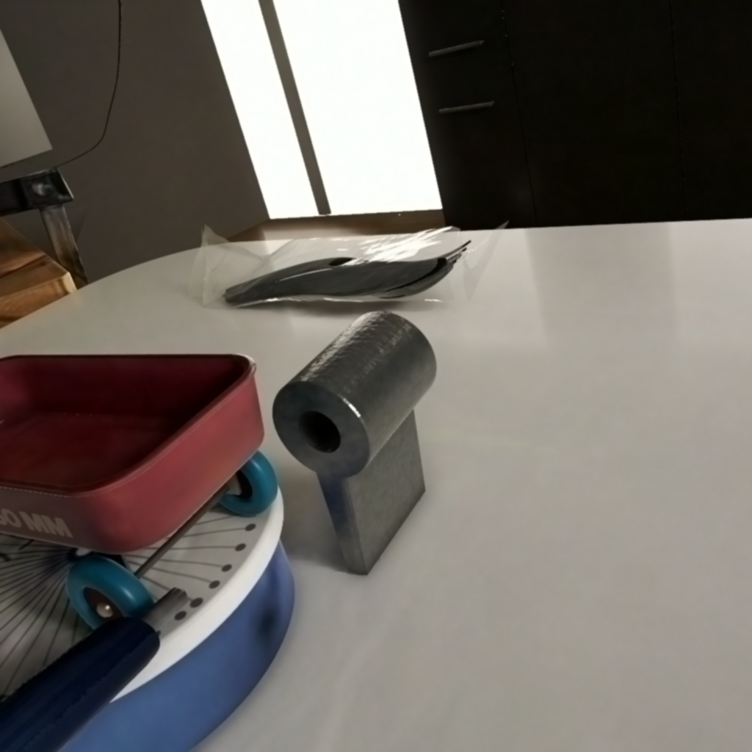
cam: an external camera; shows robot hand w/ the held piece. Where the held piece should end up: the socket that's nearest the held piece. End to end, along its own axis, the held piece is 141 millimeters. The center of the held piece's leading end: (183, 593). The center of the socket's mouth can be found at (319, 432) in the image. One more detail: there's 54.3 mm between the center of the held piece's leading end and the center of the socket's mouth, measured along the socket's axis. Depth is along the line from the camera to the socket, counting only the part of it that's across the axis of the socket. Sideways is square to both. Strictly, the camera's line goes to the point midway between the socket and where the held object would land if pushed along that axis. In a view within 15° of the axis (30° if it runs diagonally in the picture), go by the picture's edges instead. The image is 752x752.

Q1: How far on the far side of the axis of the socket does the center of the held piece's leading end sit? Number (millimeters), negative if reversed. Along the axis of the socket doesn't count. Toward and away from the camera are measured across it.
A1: -2.0
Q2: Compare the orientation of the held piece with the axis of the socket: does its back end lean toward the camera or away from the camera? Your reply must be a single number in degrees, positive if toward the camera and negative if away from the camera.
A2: +5
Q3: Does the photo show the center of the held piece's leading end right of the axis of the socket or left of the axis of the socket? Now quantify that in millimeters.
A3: 2.1 mm right
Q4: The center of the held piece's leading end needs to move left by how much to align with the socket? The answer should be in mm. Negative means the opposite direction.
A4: +2.1
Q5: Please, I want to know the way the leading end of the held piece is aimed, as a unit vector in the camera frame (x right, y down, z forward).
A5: [0.49, -0.38, 0.79]
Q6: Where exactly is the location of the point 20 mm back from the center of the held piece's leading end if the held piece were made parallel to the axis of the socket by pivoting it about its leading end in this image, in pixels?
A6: (107, 675)
